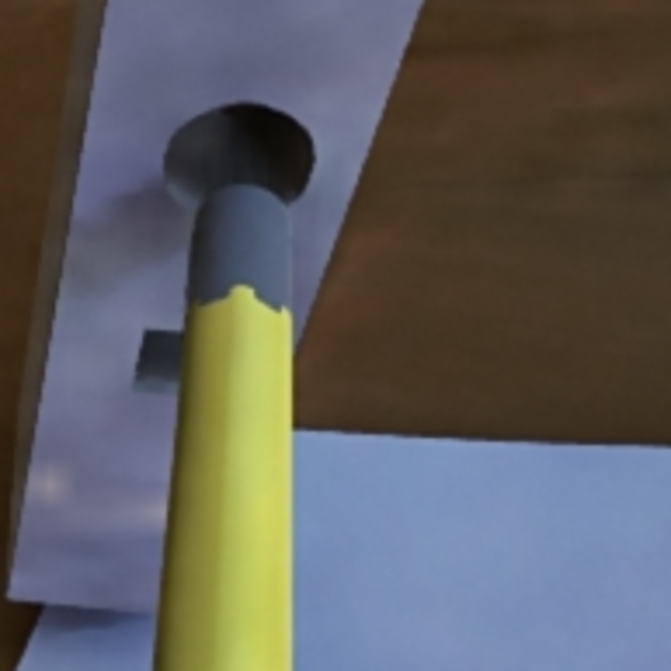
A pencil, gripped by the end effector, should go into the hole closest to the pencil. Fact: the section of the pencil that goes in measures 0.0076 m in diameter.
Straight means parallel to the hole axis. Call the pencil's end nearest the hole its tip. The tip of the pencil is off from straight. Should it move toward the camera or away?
toward
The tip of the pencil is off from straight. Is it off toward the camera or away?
away
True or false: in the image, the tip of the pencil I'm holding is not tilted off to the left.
True
